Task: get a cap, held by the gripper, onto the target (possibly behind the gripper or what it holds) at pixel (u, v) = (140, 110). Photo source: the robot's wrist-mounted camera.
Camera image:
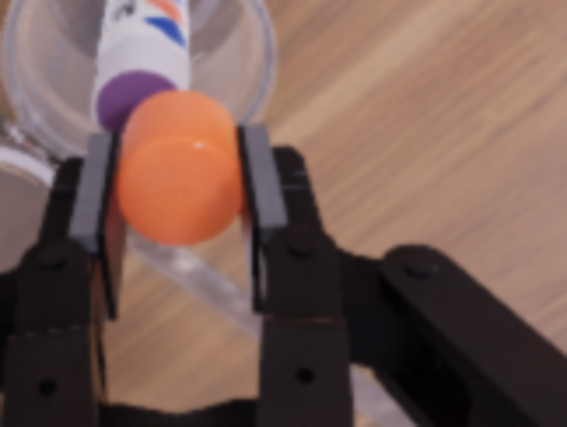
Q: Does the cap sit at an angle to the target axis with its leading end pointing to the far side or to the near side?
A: Far side

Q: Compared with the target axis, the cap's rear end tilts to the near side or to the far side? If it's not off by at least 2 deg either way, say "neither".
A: Near side

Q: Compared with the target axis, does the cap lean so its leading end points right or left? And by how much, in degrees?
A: Right, 1 deg
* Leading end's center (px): (180, 141)
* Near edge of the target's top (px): (140, 66)
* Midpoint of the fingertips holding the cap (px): (180, 178)
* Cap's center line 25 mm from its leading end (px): (180, 196)
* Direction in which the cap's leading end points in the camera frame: [0.01, -0.41, 0.91]
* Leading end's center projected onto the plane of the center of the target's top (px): (179, 111)
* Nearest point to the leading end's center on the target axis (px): (137, 140)
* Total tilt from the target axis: 6 deg
